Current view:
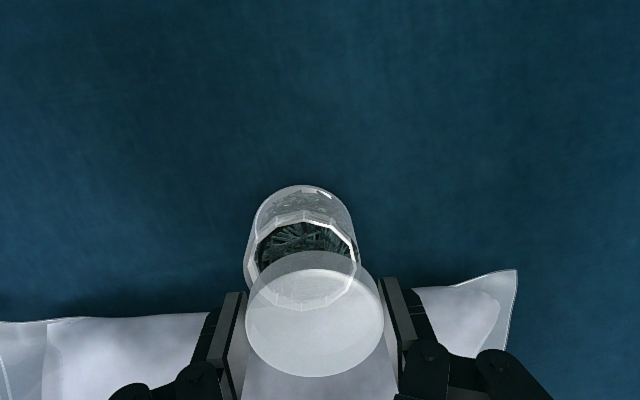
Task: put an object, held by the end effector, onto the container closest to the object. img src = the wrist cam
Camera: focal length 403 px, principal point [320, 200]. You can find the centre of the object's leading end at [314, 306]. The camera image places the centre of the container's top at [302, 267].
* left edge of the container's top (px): [248, 268]
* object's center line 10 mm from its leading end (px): [314, 323]
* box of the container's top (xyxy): [248, 220, 355, 310]
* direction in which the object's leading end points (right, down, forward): [-0.03, -0.42, 0.91]
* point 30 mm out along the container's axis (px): [302, 312]
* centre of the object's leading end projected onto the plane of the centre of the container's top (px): [313, 284]
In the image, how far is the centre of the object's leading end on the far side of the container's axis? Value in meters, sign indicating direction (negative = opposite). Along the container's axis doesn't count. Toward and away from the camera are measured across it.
0.0090
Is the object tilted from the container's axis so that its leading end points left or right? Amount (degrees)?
0 degrees
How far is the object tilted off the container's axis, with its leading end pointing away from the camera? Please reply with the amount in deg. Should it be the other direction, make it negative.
-1
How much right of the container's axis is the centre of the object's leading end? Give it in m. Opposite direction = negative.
0.0048
